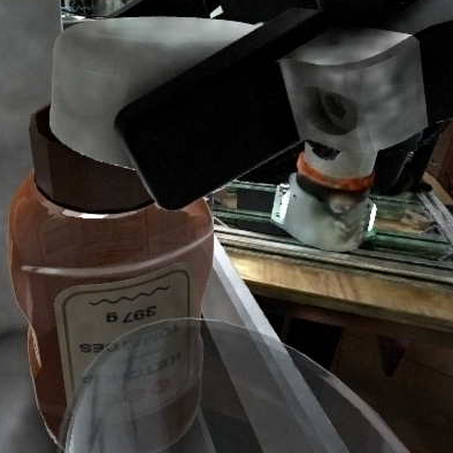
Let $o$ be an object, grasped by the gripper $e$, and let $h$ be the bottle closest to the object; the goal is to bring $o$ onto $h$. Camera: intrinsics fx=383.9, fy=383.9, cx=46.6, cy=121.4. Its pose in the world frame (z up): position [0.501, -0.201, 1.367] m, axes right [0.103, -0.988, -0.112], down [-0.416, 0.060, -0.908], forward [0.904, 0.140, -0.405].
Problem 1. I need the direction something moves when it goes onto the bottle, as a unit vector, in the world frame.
[0.00, 0.00, -1.00]

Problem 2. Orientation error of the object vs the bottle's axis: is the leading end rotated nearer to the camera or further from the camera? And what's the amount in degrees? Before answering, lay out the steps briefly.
Leading end at (154, 122)
20 mm back along its center line: (161, 45)
If it were straight, that would be at (154, 46)
The difference has a component of 1.2 px further from the camera
At about 1.09 px/mm, that's 1.2 / 1.09 = 1.1 mm
Its top leans asin(1.1 / 20) = 3° that way, so its leading end points nearer to the camera
Answer: 3° nearer

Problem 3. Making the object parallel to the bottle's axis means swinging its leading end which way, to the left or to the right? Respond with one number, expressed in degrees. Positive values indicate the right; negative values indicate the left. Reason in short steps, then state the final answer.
Leading end at (154, 122)
20 mm back along its center line: (161, 45)
If it were straight, that would be at (154, 46)
The difference has a component of 7.2 px to the right
At about 4.38 px/mm, that's 7.2 / 4.38 = 1.6 mm
Its top leans asin(1.6 / 20) = 5° that way, so its leading end points to the left
Answer: 5

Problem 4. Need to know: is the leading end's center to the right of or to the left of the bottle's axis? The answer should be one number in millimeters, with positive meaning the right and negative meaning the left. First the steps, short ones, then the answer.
Leading end at (154, 122), bottle at (99, 115)
Gap along the axis ≈ 7.8 mm
Pushed straight on, it lands at (154, 149)
Its miss has a component of 53.0 px to the right
Scale that way ≈ 3.43 px/mm
Offset = 53.0 / 3.43 = 15.5 mm
Answer: 15.5

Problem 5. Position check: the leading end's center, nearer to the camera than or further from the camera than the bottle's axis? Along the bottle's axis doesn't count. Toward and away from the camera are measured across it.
Nearer

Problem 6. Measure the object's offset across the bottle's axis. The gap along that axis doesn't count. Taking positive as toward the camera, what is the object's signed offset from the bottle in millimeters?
+24.1 mm

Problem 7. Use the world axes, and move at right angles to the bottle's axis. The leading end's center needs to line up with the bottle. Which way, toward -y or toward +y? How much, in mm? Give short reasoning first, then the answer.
Move to the right ≈ -15.5 mm, along [-0.06, -1.00, 0.00]
Move further from the camera ≈ 24.1 mm, along [1.00, -0.06, 0.00]
y: -15.5 × -1.0 + 24.1 × -0.06 = 14.1 mm
Answer: 14.1 mm +y
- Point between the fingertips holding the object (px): (83, 120)
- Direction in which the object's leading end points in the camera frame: [0.02, 0.93, 0.37]
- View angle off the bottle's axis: 66°
